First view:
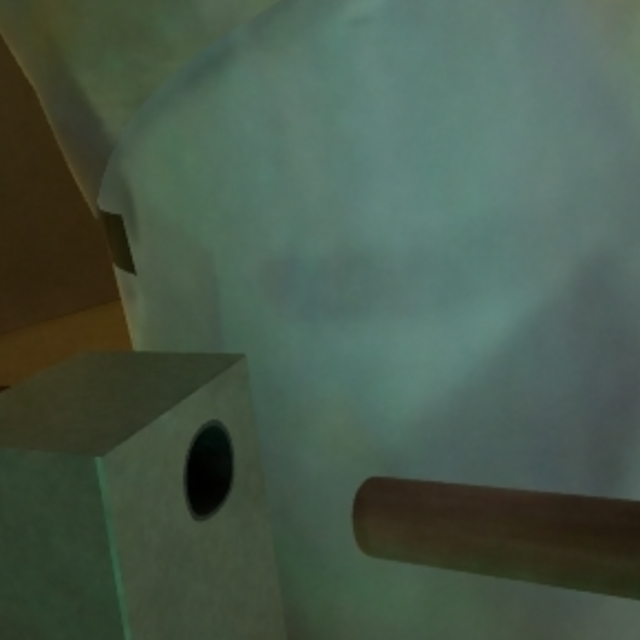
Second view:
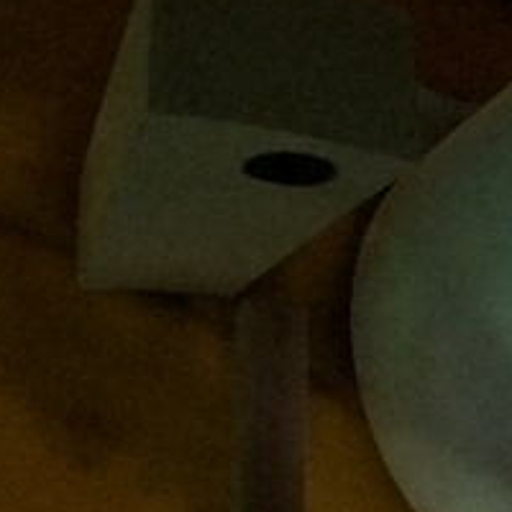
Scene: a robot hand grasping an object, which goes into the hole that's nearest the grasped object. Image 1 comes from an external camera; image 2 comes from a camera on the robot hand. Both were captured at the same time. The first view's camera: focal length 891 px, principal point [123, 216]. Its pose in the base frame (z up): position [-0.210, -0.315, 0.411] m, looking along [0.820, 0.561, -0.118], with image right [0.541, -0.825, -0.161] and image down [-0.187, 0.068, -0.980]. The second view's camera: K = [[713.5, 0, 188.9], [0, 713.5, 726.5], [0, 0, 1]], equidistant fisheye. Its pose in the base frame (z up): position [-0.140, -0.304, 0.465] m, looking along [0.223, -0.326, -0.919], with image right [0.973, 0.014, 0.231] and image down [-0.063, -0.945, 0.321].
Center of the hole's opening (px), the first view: [210, 471]
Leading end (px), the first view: [358, 515]
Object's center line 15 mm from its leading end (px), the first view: [471, 528]
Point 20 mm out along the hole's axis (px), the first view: [333, 484]
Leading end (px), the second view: [271, 297]
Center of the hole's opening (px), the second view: [289, 170]
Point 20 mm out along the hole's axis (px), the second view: [290, 273]
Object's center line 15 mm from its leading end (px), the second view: [272, 382]
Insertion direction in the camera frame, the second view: [0.01, -0.95, -0.33]
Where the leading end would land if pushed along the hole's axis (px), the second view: [271, 175]
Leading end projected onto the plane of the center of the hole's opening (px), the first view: [207, 497]
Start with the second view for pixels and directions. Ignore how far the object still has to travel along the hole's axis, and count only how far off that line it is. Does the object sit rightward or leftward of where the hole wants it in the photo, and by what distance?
Leftward, 3.0 mm
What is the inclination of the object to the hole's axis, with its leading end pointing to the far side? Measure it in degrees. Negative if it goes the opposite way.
0.0
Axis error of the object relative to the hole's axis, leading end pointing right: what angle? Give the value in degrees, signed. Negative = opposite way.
-1.0
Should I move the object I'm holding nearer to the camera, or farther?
I should move it nearer.
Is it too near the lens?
No
